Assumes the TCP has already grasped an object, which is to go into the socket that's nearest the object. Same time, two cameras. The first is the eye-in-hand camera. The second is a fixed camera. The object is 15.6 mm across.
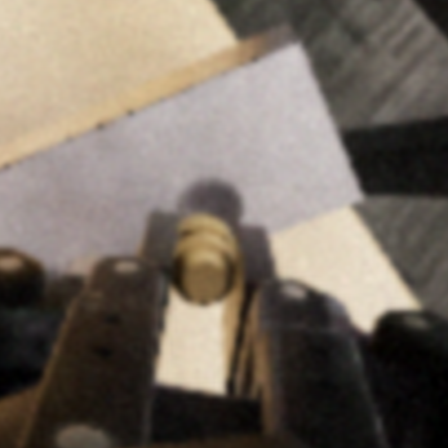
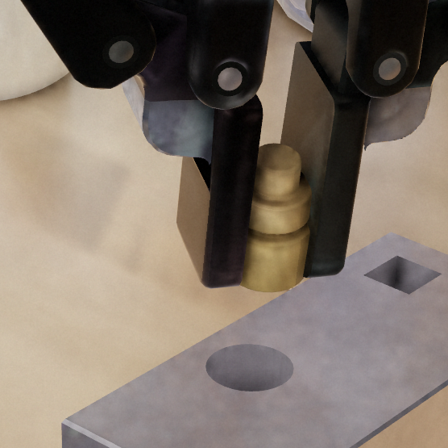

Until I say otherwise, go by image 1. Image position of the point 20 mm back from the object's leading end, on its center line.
(203, 275)

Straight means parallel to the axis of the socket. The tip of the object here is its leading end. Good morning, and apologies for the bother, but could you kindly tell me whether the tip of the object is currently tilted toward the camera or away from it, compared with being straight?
Away

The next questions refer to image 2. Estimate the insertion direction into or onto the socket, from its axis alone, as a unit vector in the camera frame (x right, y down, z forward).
[-0.06, 0.88, 0.47]

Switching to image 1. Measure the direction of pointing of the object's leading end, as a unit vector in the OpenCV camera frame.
[0.00, -0.12, 0.99]

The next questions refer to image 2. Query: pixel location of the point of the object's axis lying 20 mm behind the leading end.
(276, 176)

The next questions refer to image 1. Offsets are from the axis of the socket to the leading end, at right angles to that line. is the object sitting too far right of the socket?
no

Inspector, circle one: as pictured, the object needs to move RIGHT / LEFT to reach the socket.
Right

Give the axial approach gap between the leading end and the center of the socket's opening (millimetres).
20 mm

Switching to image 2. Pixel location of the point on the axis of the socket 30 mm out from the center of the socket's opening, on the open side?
(254, 221)

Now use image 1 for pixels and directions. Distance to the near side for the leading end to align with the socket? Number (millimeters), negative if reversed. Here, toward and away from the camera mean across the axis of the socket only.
0

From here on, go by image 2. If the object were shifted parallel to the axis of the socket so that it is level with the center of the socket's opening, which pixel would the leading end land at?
(260, 363)

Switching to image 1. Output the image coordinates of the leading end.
(200, 248)

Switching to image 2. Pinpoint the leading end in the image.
(264, 265)

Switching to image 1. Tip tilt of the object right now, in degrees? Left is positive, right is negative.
+2°

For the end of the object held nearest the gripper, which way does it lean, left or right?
right

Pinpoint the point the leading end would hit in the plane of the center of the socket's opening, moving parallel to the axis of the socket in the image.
(199, 210)

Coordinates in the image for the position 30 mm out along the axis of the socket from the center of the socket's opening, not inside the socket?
(212, 267)

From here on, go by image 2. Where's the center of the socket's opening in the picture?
(249, 367)

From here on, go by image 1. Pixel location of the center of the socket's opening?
(210, 208)
